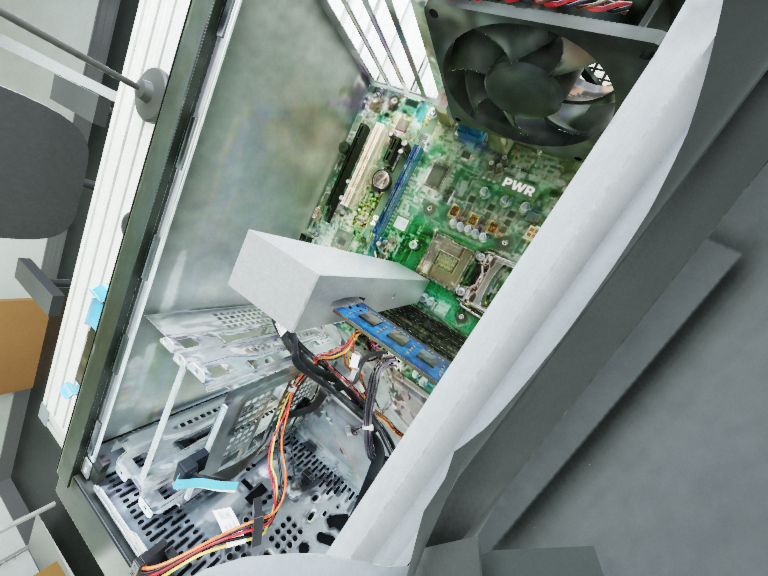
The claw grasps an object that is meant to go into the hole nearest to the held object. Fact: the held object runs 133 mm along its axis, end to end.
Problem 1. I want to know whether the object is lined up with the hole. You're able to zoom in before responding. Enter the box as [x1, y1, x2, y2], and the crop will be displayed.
[300, 240, 490, 430]
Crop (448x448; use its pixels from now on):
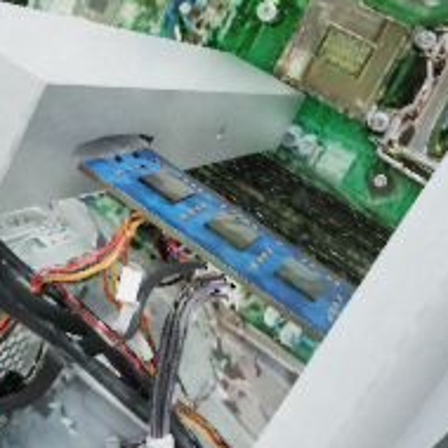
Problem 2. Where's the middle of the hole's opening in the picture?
(117, 144)
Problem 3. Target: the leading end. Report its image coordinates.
(117, 157)
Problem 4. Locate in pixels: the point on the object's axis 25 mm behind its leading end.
(220, 228)
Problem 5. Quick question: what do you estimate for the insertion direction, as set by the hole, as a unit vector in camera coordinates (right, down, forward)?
[-0.81, -0.49, 0.32]
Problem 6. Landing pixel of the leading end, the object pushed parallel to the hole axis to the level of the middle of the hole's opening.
(111, 153)
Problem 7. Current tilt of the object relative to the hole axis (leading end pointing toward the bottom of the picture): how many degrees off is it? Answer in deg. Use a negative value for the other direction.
-1.1
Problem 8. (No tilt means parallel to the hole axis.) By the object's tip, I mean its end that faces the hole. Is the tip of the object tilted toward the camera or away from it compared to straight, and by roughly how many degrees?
Toward the camera, 2.8°
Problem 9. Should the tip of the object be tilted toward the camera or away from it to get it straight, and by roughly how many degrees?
Away from the camera, 2.8°
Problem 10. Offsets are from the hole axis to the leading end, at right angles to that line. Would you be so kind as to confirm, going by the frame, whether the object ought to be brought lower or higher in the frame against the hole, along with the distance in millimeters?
Higher, 2.1 mm
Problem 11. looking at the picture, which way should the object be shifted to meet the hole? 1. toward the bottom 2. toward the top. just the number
2
